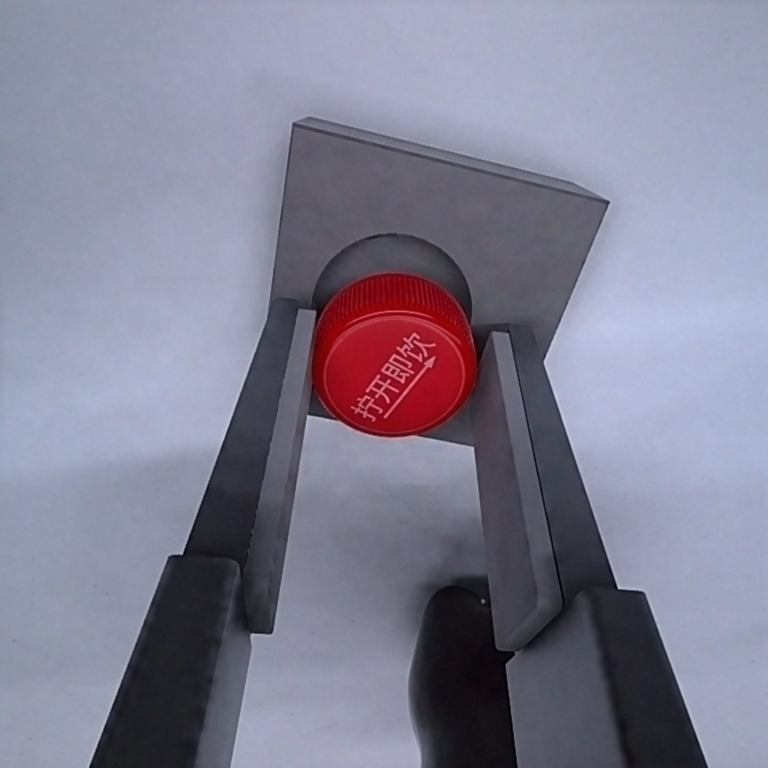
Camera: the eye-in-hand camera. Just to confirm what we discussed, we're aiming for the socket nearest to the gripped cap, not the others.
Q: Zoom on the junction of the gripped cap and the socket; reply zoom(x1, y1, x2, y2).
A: zoom(240, 190, 540, 490)
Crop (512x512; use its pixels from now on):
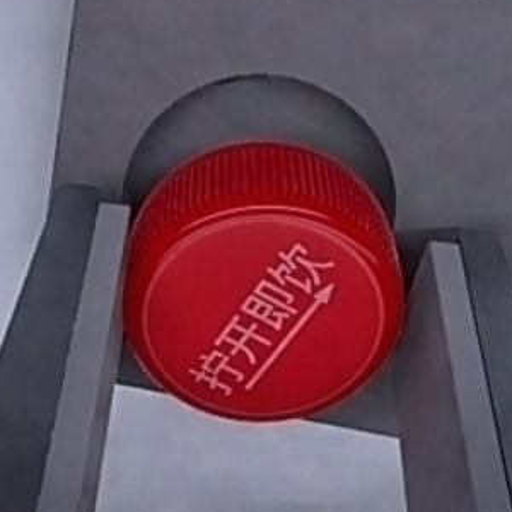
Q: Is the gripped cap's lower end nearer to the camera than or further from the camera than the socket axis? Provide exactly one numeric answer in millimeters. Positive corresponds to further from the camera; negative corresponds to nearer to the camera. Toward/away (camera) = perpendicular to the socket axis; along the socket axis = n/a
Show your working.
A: Leading end at x=260, y=261, socket at x=258, y=212
Gap along the axis ≈ 3.9 mm
Pushed straight in, it lands at x=259, y=247
Its miss has a component of 34.9 px further from the camera
Scale that way ≈ 7.97 px/mm
Offset = 34.9 / 7.97 = 4.4 mm
So: 4.4
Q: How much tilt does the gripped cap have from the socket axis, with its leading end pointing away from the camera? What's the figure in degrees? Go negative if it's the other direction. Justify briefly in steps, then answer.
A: If it were straight, the gripped cap would be seen about 25° from end-on
It's seen about 31° from end-on
Its tail end leans 31 - 25 = 6° further from the camera, so its leading end points nearer to the camera
So: -6
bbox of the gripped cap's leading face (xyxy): [130, 139, 391, 364]
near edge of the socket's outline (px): x=255, y=73
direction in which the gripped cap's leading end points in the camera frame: [-0.01, -0.58, 0.81]
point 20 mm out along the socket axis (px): x=260, y=289
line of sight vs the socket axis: 21°
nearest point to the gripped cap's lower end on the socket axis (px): x=259, y=225
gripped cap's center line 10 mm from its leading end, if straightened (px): x=261, y=300
